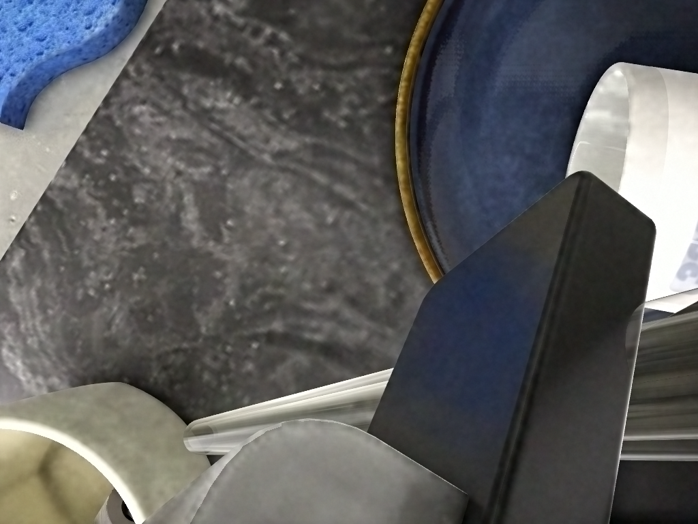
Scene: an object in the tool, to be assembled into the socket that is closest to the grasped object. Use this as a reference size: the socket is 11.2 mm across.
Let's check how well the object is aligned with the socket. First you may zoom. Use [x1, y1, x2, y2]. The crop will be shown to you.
[60, 314, 270, 524]
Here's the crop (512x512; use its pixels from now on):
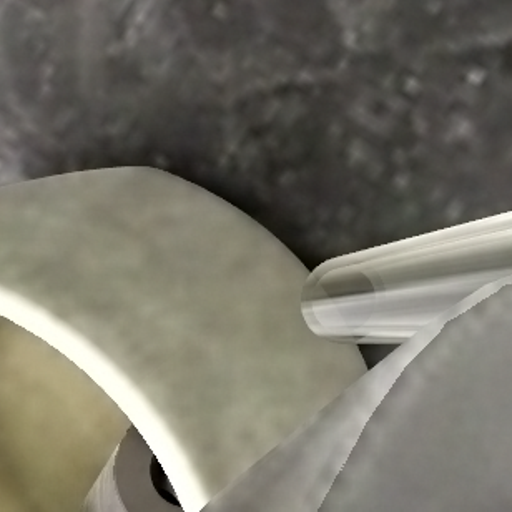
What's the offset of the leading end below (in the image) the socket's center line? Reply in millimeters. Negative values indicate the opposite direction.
-2.4
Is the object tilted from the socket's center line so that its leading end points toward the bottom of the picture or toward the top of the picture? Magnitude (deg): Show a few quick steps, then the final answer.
Leading end at [343, 299]
50 mm back along its center line: [425, 289]
If it were straight, that would be at [473, 133]
The difference has a component of 151.4 px toward the bottom of the picture
At about 9.59 px/mm, that's 151.4 / 9.59 = 15.8 mm
Its back end leans asin(15.8 / 50) = 18° that way, so its leading end points toward the top of the picture
=> 18° up
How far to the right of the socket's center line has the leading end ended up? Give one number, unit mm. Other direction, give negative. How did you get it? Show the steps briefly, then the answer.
Leading end at [343, 299], socket at [189, 468]
Gap along the axis ≈ 69.5 mm
Pushed straight in, it lands at [222, 455]
Its miss has a component of 30.6 px right
Scale that way ≈ 6.85 px/mm
Offset = 30.6 / 6.85 = 4.5 mm
=> 4.5
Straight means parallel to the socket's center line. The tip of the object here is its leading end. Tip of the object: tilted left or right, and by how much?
Right by 3°
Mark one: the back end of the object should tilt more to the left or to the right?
right
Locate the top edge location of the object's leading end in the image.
[350, 256]
